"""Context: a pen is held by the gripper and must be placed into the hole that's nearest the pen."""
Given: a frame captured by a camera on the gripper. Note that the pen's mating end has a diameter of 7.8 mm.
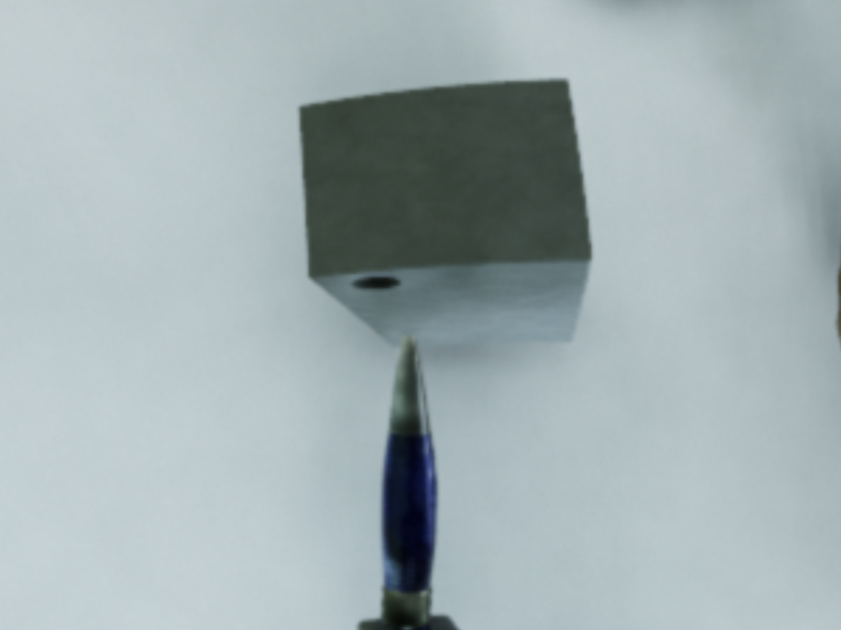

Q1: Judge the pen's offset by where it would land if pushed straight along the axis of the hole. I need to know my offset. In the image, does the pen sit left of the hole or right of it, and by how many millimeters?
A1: Right of it, 5.6 mm
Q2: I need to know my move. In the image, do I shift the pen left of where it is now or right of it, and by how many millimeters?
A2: Left of it, 5.6 mm
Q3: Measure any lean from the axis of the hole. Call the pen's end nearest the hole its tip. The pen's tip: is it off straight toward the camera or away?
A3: Toward, by 13°.
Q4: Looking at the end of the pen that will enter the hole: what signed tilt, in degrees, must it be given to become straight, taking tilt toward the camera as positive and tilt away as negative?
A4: -13°
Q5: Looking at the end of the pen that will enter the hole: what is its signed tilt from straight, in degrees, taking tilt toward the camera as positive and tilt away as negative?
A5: 13°
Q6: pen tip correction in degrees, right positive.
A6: -2
